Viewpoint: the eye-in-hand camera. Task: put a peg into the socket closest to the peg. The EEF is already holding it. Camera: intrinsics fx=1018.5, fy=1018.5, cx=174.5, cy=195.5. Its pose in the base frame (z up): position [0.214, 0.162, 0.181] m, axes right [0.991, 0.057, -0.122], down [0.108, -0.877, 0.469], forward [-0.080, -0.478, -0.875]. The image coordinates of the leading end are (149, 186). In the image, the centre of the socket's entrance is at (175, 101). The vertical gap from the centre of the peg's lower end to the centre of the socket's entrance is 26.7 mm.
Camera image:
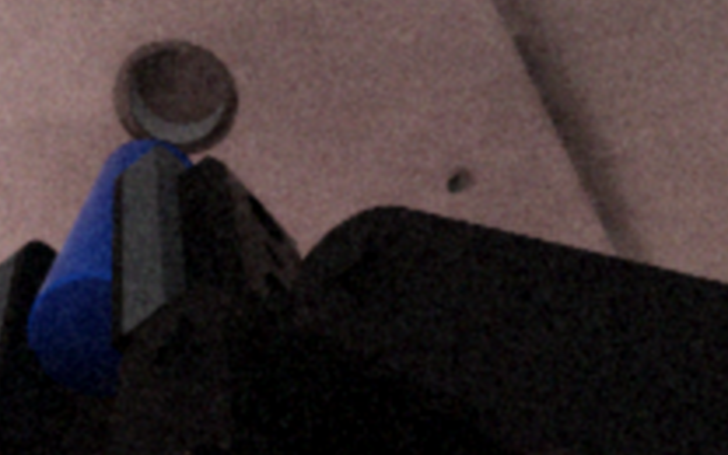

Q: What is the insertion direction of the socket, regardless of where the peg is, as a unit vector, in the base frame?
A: [0.00, 0.00, -1.00]

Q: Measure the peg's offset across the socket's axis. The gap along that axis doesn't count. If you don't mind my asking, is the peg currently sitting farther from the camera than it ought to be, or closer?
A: farther

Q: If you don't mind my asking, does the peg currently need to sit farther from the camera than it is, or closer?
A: closer

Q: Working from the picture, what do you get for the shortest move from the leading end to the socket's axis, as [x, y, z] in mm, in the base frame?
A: [0.6, 3.3, 0.0]

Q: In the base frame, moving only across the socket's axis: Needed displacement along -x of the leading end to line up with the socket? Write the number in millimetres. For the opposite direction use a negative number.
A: -0.6

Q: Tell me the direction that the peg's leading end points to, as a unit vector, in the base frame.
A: [-0.02, -0.13, -0.99]

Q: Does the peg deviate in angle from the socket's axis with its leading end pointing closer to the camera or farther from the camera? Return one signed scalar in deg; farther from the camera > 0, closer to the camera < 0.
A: 8

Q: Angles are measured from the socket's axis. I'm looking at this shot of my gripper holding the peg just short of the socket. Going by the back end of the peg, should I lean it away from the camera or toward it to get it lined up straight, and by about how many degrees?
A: Away from the camera, 8°

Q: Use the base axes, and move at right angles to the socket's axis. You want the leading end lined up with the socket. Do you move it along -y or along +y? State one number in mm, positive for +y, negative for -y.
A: 3.3
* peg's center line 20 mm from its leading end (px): (132, 235)
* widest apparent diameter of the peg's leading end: 102 px
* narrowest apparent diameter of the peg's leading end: 94 px
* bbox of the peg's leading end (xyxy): [99, 137, 200, 232]
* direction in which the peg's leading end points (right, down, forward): [0.10, -0.35, 0.93]
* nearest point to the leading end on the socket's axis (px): (154, 167)
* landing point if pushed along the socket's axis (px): (171, 117)
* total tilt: 8°
